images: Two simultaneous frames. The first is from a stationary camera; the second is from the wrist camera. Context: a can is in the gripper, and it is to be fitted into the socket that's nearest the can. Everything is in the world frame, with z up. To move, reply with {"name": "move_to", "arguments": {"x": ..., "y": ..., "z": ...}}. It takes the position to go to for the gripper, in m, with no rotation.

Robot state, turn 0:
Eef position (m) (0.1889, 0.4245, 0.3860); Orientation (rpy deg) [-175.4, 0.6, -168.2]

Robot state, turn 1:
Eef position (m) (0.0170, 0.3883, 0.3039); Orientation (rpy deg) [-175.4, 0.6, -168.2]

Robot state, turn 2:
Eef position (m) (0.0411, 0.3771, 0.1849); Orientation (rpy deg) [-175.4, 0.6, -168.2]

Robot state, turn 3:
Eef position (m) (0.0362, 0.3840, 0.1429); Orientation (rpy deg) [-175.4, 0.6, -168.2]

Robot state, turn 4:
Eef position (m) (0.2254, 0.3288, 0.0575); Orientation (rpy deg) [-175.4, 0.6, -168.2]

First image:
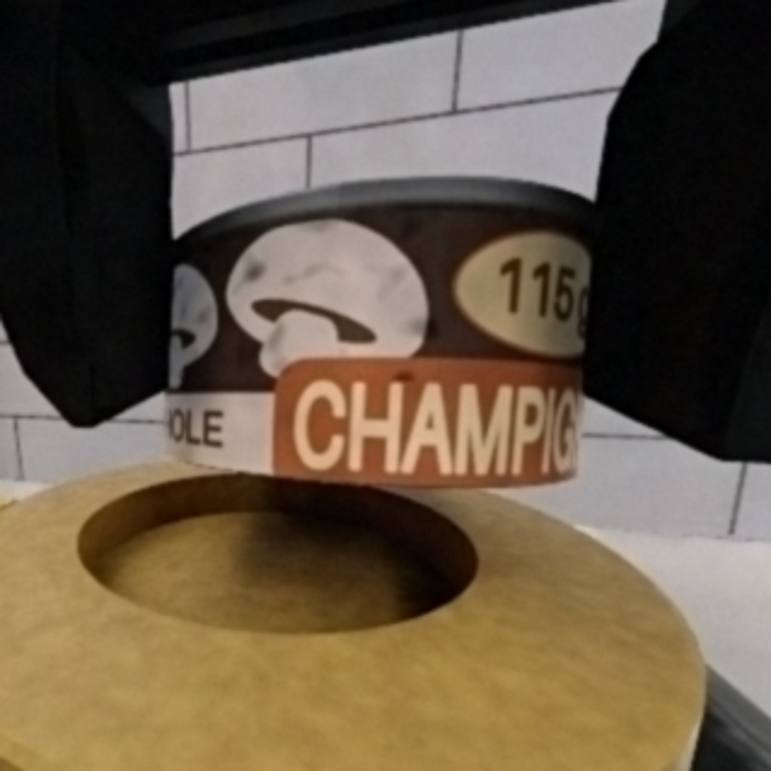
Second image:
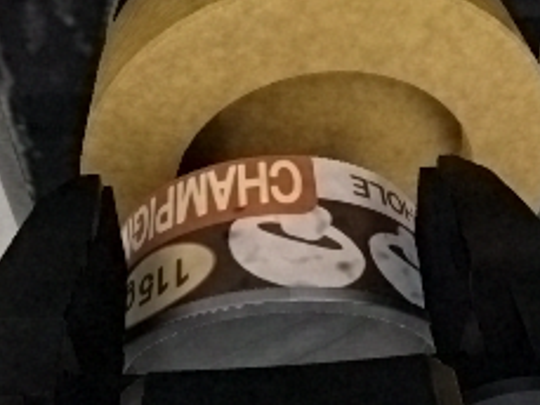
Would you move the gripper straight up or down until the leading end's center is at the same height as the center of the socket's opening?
{"name": "move_to", "arguments": {"x": 0.2254, "y": 0.3288, "z": 0.0460}}

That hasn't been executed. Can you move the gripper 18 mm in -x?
{"name": "move_to", "arguments": {"x": 0.2074, "y": 0.3288, "z": 0.0575}}

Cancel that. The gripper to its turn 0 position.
{"name": "move_to", "arguments": {"x": 0.1889, "y": 0.4245, "z": 0.3860}}
